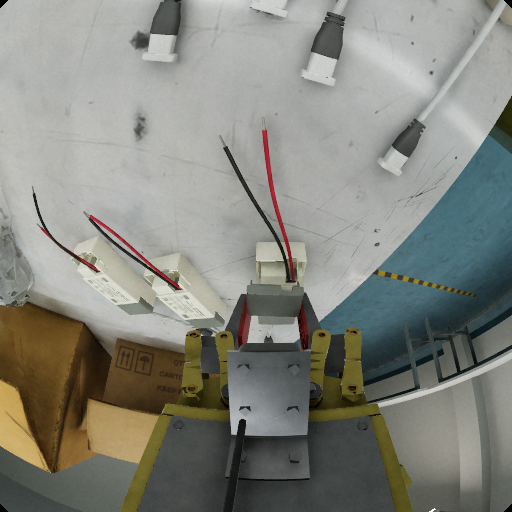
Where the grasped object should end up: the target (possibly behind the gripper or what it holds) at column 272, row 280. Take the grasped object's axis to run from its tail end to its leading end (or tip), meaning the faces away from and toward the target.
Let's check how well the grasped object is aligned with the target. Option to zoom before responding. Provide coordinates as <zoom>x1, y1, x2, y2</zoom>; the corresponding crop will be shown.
<zoom>230, 240, 330, 340</zoom>
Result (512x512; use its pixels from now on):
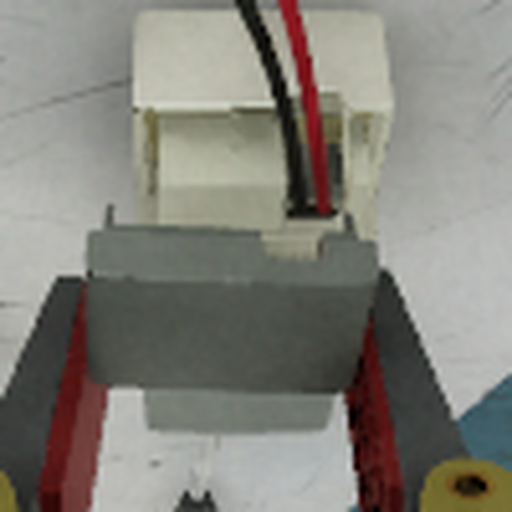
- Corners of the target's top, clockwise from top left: (156, 185), (285, 185), (280, 230), (158, 230)
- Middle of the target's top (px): (220, 208)
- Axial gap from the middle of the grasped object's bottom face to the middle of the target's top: 12.4 mm
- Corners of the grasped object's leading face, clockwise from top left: (106, 199), (352, 208), (333, 306), (105, 298)
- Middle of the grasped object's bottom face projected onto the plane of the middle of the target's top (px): (223, 188)
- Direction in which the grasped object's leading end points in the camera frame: [0.04, -0.63, 0.77]
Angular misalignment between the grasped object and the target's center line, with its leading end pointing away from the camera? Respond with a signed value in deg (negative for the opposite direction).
11.3
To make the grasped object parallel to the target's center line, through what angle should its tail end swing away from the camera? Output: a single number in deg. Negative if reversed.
11.3
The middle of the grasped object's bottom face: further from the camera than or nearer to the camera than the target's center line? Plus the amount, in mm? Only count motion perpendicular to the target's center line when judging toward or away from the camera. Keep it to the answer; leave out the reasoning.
Nearer, 5.7 mm
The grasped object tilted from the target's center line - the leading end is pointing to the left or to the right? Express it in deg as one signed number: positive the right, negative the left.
0.0
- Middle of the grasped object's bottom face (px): (224, 256)
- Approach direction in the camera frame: [0.03, -0.77, 0.63]
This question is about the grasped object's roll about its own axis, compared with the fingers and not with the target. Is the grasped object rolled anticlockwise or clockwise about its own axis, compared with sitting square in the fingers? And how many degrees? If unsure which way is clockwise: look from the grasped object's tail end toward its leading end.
Clockwise, 5.3°
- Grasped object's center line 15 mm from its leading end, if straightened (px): (226, 345)
